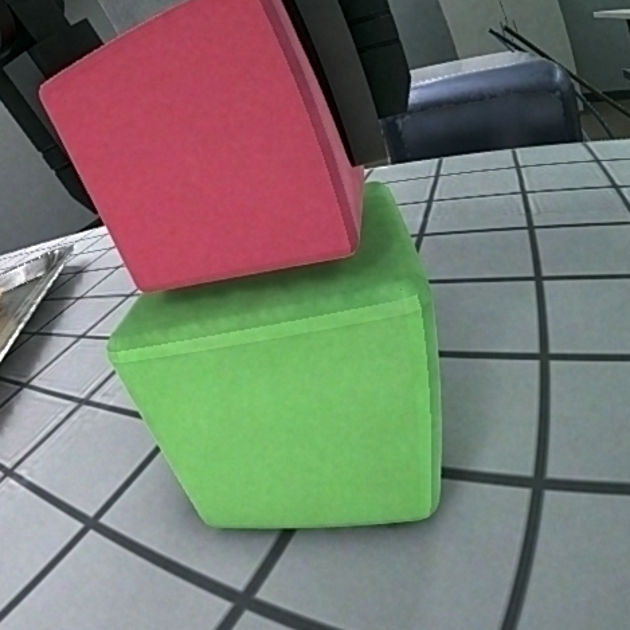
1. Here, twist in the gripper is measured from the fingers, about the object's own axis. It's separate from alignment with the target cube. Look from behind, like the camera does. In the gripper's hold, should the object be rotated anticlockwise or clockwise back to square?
It should be rotated anticlockwise by 7 degrees.
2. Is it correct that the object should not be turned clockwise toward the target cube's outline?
Yes
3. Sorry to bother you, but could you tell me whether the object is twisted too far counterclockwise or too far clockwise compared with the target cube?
Clockwise
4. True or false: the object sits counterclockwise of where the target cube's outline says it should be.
False.
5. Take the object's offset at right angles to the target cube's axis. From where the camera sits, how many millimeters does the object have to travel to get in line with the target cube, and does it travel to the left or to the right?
1.0 mm, to the left
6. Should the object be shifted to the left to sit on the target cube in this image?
Yes
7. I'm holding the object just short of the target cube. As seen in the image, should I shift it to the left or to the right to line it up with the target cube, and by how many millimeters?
To the left, 1.0 mm
